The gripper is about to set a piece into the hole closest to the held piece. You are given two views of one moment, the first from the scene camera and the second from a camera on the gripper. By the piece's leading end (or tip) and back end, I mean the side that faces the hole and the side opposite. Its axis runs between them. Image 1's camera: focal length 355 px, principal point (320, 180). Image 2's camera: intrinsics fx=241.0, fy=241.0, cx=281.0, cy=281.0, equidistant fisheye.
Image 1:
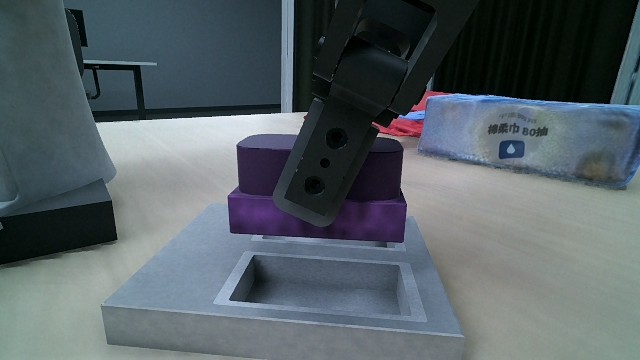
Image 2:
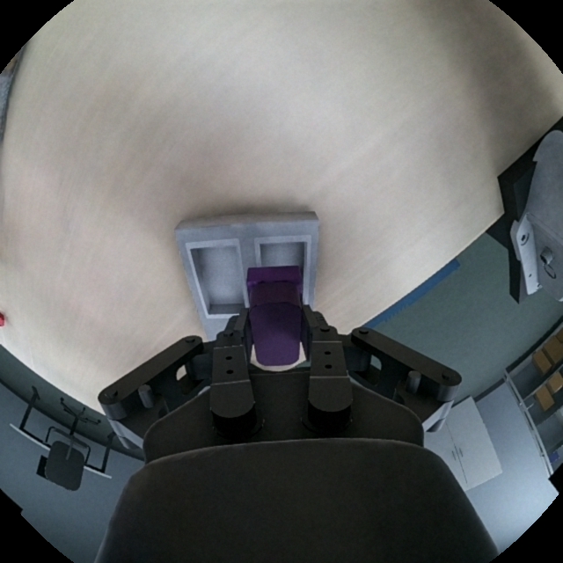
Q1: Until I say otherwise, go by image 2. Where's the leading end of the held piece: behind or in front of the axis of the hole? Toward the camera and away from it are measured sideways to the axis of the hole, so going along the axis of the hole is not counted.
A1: Behind

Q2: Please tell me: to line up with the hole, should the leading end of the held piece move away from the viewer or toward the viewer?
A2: Toward

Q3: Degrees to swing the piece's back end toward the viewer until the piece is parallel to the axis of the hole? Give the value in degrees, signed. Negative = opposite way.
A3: 1.2

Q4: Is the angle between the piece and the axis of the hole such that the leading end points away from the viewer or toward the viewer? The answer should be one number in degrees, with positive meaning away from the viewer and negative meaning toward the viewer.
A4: -1.2

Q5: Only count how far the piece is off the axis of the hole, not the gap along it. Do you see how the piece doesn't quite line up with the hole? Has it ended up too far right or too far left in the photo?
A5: It's ended up too far left.

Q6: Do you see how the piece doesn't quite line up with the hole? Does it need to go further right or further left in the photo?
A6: It needs to go further right.

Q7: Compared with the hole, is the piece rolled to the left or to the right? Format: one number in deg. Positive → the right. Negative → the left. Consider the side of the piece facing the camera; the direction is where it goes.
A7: 0.6
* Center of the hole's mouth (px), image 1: (322, 281)
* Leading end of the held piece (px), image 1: (319, 220)
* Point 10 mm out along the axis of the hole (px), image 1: (323, 258)
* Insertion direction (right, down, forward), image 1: [-0.03, 0.95, 0.30]
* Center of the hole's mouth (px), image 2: (283, 280)
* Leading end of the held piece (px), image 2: (274, 303)
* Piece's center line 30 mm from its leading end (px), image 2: (276, 337)
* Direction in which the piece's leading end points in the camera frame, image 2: [-0.06, -0.61, 0.79]
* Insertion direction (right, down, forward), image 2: [-0.05, -0.59, 0.80]
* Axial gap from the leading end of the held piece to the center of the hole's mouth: 23 mm
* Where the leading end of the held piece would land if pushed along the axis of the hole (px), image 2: (274, 284)
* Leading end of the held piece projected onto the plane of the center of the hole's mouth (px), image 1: (317, 270)

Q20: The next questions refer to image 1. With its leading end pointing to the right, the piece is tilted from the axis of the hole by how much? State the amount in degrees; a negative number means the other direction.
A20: 1.2

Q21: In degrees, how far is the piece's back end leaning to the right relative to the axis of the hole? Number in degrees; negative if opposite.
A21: -1.2

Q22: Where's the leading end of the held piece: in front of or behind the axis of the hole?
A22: Behind
